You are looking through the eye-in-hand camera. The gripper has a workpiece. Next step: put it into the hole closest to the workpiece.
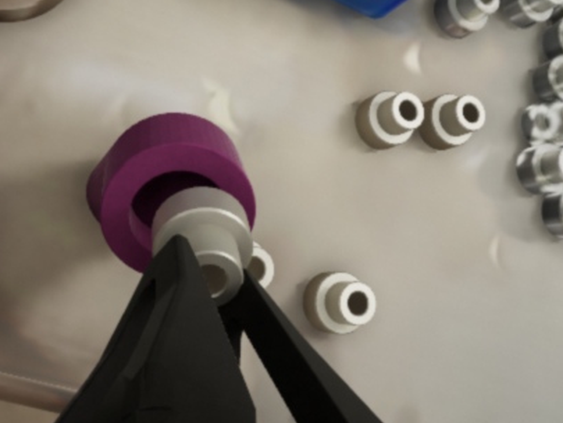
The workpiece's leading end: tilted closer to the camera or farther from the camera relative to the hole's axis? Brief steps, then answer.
If it were straight, the workpiece would be seen about 30° from end-on
It's seen about 34° from end-on
Its back end leans 34 - 30 = 4° farther from the camera, so its leading end points closer to the camera
Answer: Closer
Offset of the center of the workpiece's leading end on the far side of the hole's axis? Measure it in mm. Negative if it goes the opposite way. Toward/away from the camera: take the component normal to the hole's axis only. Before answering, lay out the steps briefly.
Leading end at [200, 228], hole at [179, 215]
Gap along the axis ≈ 10.7 mm
Pushed straight in, it lands at [197, 211]
Its miss has a component of 1.1 px closer to the camera
Scale that way ≈ 2.73 px/mm
Offset = 1.1 / 2.73 = 0.4 mm
Answer: -0.4
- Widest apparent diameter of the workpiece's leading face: 96 px
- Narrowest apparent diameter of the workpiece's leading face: 80 px
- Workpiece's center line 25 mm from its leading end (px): [207, 279]
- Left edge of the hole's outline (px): [129, 224]
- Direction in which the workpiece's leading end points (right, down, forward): [-0.14, -0.48, 0.87]
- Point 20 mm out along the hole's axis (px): [183, 248]
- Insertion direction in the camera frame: [-0.16, -0.42, 0.89]
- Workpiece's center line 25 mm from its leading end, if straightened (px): [208, 274]
